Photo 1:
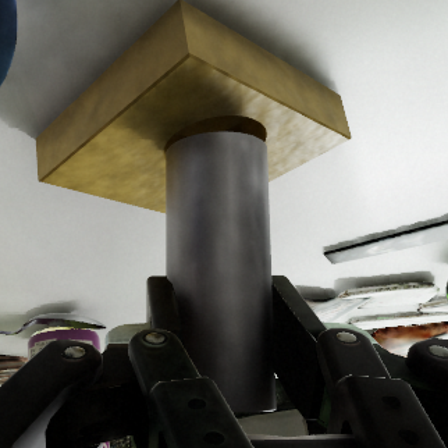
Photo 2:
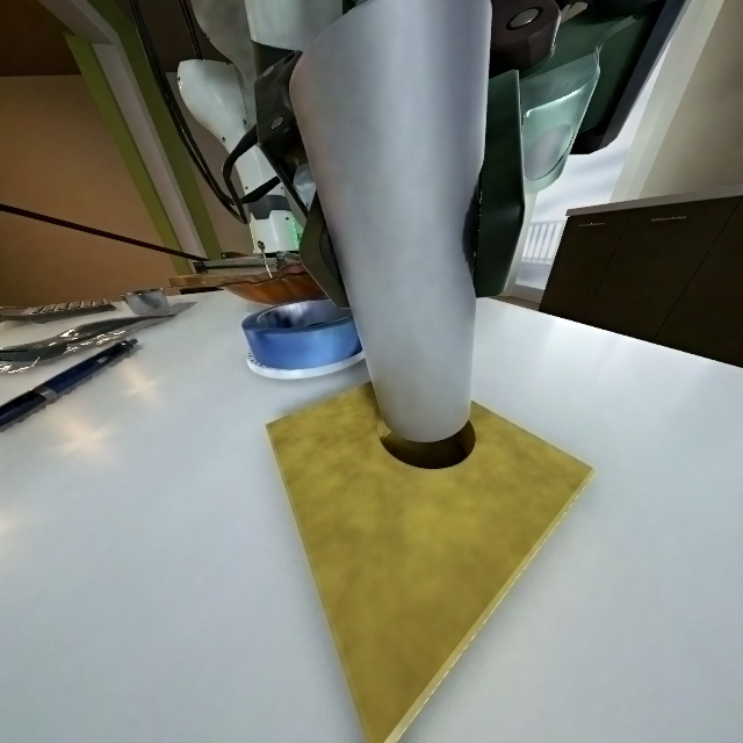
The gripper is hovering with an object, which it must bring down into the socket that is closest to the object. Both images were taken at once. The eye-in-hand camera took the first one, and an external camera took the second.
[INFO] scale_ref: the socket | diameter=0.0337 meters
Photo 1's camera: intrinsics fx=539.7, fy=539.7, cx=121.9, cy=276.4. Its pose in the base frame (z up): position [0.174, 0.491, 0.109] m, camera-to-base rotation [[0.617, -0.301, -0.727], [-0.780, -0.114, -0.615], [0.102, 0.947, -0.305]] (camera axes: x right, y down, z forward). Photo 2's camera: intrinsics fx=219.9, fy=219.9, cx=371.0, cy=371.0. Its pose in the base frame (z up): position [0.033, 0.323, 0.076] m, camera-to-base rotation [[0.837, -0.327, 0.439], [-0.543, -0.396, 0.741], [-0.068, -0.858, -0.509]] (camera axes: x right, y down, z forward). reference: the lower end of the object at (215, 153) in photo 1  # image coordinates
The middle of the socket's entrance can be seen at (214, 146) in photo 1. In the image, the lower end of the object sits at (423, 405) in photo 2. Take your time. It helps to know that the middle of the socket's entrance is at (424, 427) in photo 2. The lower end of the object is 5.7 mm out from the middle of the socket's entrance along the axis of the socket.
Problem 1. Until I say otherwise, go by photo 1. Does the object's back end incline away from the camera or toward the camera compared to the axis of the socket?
Away
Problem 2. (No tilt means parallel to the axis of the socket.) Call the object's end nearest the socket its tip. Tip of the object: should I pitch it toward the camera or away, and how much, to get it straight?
Away, 6°
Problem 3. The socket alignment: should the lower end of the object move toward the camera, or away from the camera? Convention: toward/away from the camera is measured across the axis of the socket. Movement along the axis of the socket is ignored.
Away
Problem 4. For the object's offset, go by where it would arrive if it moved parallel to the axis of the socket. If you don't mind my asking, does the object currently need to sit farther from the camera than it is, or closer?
farther
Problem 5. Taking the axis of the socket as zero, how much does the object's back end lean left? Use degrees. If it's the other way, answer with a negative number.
+8
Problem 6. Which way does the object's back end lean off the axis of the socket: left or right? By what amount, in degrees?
Left, 8°
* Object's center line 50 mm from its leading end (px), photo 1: (218, 311)
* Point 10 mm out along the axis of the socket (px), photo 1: (219, 173)
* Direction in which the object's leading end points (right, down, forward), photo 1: [0.01, -0.98, 0.18]
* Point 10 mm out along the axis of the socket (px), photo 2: (425, 405)
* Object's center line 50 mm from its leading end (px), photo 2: (405, 256)
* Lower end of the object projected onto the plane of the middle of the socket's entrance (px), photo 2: (422, 417)
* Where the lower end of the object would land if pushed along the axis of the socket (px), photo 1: (213, 137)
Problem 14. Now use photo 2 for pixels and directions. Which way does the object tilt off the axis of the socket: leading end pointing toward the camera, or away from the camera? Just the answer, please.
Away
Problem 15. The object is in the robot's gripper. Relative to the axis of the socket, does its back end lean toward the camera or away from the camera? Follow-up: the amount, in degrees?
Toward, 7°
